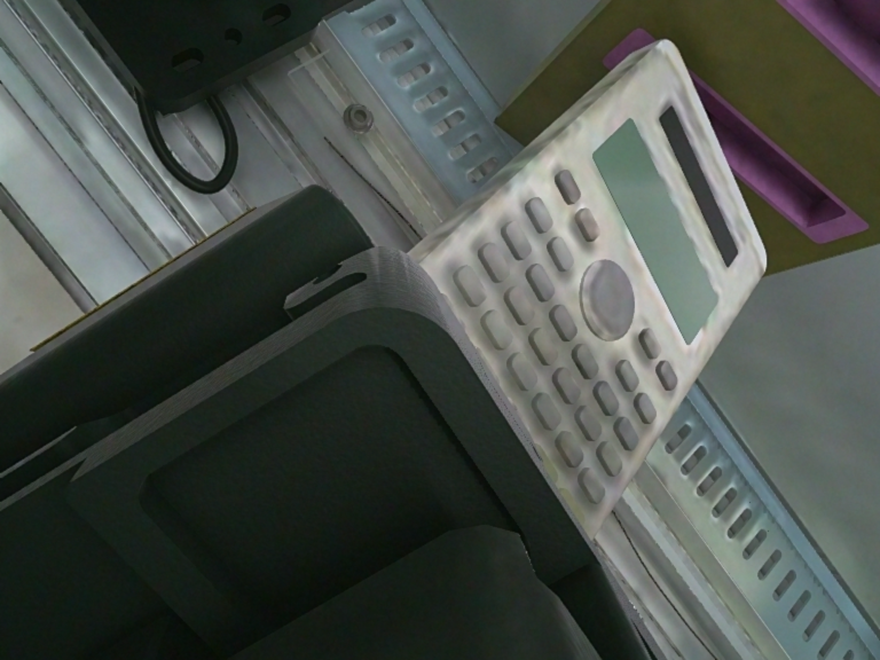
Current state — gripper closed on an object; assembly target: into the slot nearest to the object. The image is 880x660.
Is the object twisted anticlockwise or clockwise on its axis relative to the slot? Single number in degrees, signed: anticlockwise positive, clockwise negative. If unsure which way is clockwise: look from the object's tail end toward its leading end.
-16
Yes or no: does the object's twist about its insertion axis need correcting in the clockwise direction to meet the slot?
No
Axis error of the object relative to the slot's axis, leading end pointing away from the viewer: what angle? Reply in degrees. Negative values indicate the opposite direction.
+18
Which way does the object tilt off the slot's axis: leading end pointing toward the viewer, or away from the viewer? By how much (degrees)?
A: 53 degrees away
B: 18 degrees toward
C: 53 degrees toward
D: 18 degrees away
D
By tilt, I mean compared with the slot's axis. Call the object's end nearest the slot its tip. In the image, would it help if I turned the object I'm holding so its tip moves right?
No
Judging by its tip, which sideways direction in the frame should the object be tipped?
Left
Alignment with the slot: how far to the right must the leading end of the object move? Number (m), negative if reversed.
+0.006
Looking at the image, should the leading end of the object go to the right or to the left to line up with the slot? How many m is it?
Right, 0.006 m
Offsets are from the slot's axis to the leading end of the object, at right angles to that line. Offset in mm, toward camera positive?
11 mm
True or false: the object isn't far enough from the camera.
True
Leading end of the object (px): [707, 158]
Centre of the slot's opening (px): [736, 145]
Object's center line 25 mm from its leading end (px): [674, 198]
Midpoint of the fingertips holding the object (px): [400, 514]
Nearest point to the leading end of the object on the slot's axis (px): [716, 186]
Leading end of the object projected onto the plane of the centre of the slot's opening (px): [728, 116]
